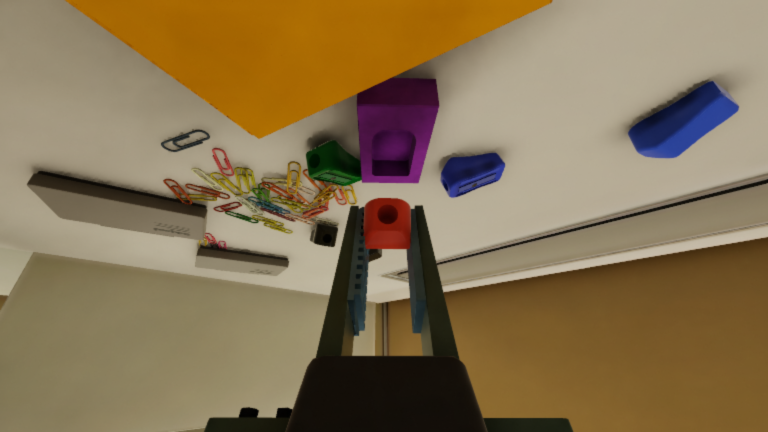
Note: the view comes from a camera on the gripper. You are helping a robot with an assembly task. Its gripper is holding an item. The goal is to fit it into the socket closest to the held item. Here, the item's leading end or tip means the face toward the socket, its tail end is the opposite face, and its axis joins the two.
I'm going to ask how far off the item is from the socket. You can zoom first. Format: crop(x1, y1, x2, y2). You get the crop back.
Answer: crop(280, 100, 470, 290)
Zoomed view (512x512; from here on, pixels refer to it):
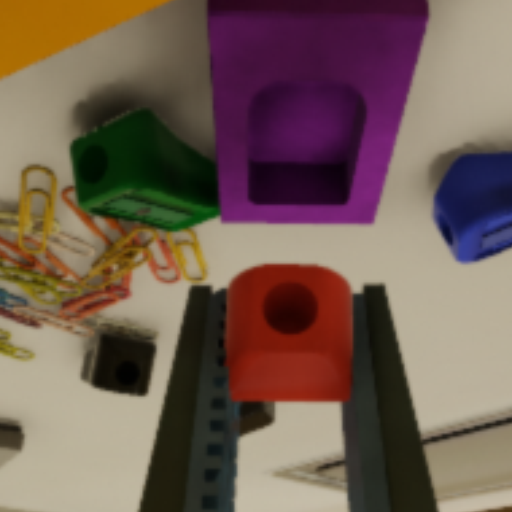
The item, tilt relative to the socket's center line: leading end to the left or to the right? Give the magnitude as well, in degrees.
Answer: 1° right
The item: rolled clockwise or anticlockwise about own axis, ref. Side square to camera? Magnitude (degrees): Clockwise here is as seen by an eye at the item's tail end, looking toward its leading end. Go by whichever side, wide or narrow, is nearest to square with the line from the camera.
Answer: 1° clockwise
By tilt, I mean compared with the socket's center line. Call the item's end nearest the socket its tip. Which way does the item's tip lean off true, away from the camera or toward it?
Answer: Toward
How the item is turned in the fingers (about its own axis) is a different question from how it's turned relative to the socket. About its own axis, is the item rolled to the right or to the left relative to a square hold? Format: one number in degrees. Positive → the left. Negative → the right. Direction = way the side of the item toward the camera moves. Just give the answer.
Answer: -1
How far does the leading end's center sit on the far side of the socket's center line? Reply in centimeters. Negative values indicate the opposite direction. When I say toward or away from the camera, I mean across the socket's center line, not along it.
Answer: -0.2
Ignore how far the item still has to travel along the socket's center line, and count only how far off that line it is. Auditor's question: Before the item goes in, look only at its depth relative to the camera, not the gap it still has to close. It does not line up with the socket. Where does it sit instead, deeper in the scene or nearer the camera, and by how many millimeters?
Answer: Nearer the camera, 2 mm
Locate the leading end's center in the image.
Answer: (288, 304)
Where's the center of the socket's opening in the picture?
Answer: (303, 150)
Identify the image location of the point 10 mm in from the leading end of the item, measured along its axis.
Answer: (287, 361)
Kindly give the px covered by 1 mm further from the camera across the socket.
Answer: 3.4
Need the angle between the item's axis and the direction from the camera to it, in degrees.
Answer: 70
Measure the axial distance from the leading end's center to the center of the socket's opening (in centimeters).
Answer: 3.3
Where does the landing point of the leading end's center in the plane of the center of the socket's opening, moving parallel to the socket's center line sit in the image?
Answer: (286, 144)
